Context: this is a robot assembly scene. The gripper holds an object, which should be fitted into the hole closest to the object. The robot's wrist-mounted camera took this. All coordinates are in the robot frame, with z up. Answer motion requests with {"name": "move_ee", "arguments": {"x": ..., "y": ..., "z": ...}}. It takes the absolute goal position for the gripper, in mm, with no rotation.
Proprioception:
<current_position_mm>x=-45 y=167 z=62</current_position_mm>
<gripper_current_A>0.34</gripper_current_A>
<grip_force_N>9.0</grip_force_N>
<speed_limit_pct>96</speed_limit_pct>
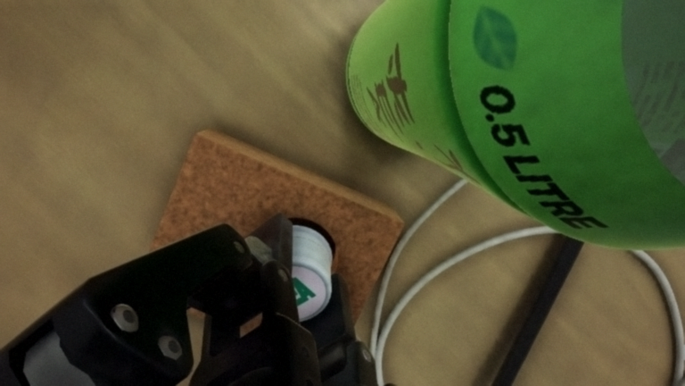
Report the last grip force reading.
9.0 N
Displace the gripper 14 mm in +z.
{"name": "move_ee", "arguments": {"x": -45, "y": 167, "z": 76}}
